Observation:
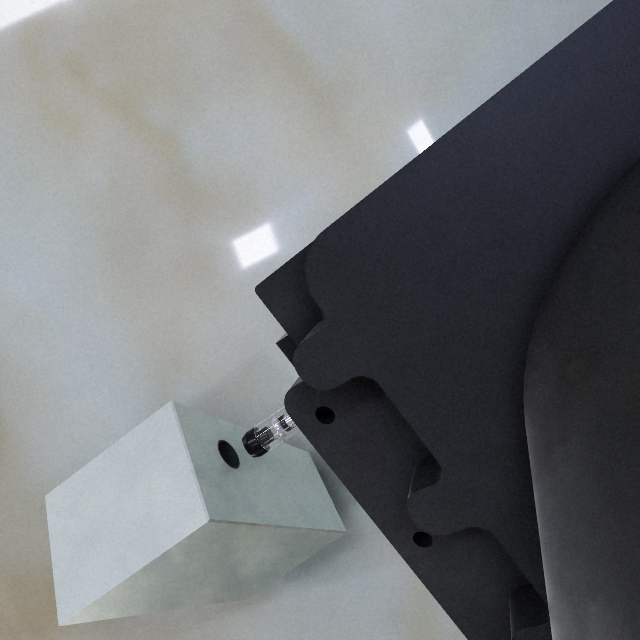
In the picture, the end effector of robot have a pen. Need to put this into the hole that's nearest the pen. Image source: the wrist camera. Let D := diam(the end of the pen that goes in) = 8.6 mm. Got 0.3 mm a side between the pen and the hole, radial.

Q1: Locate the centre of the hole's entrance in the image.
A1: (228, 454)
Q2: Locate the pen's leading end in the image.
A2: (248, 447)
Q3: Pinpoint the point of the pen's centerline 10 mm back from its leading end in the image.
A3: (275, 429)
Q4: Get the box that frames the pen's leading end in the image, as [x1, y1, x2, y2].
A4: [240, 435, 257, 459]
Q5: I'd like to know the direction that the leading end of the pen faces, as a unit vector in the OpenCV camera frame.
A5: [-0.81, 0.57, 0.11]
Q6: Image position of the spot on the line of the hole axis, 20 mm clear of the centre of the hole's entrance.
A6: (279, 417)
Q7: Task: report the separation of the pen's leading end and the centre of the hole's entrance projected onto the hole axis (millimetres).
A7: 7.3
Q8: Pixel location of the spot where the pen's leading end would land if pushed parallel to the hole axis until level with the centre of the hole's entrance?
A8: (230, 460)
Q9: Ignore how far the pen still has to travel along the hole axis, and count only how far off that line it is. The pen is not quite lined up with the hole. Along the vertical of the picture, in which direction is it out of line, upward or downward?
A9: Downward
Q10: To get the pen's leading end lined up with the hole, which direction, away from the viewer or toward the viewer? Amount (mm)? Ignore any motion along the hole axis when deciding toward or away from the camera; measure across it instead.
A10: 1.6 mm away
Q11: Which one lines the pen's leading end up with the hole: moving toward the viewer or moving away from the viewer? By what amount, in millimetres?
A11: 1.6 mm away
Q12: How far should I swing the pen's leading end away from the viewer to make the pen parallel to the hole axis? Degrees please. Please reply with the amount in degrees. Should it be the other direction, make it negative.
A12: 1.5
